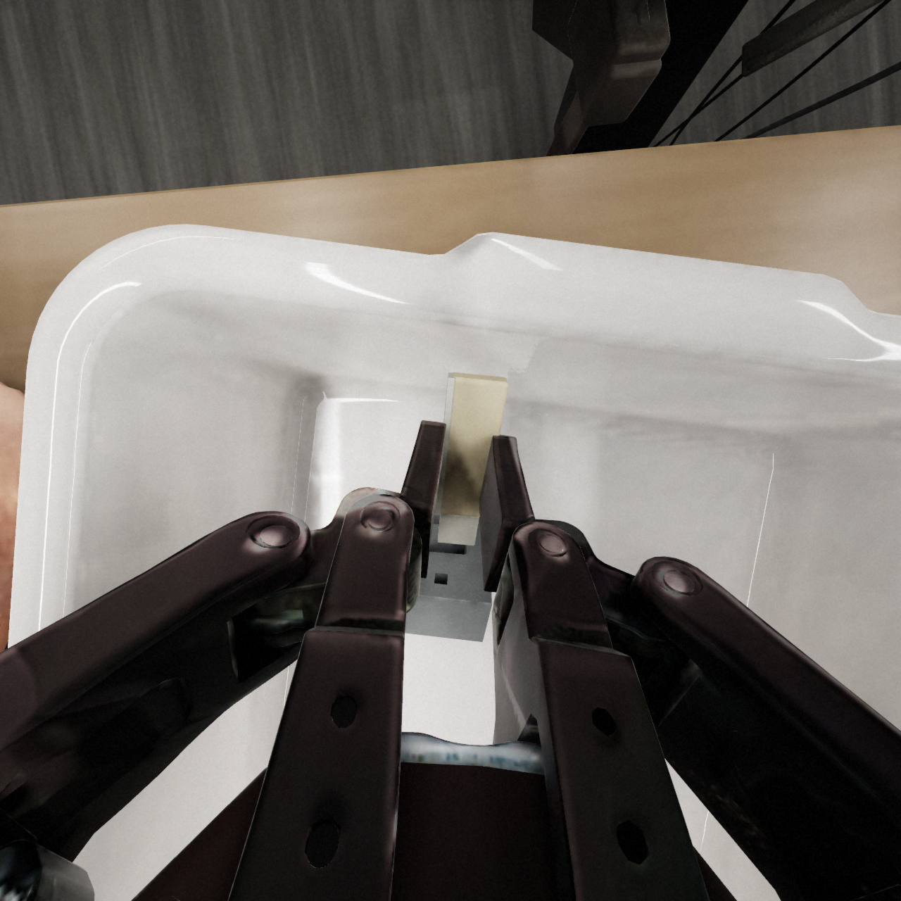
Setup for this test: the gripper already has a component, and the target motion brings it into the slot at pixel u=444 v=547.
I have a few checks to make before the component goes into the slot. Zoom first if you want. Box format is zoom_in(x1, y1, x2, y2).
zoom_in(290, 330, 600, 640)
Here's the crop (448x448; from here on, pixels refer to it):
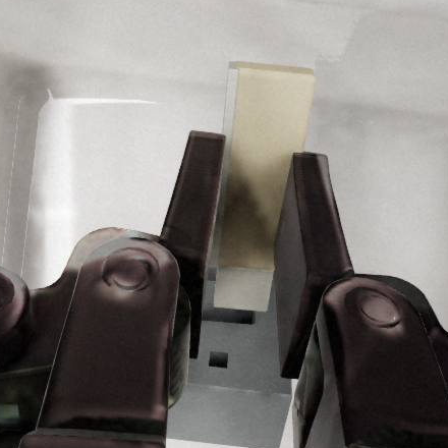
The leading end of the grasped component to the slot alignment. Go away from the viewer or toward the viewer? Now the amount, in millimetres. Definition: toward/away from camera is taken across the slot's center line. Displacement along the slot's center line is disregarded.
away, 10 mm
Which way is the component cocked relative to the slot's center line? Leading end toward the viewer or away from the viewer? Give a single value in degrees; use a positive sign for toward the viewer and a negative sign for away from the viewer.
+3
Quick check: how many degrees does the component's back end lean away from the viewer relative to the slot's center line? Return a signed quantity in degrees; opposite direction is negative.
+3
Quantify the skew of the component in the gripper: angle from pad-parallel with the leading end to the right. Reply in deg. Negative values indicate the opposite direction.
0
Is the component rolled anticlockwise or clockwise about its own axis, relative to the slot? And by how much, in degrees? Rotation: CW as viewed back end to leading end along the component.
anticlockwise, 2 deg
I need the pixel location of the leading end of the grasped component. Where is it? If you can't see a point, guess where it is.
[240, 305]
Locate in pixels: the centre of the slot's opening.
[223, 313]
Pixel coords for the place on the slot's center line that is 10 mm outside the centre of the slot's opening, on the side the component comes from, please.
[226, 285]
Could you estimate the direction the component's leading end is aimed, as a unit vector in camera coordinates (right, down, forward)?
[-0.09, 0.86, 0.50]
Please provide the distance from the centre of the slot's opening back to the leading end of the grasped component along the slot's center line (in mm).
14 mm
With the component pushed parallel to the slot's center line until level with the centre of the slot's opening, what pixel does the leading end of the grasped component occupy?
[233, 347]
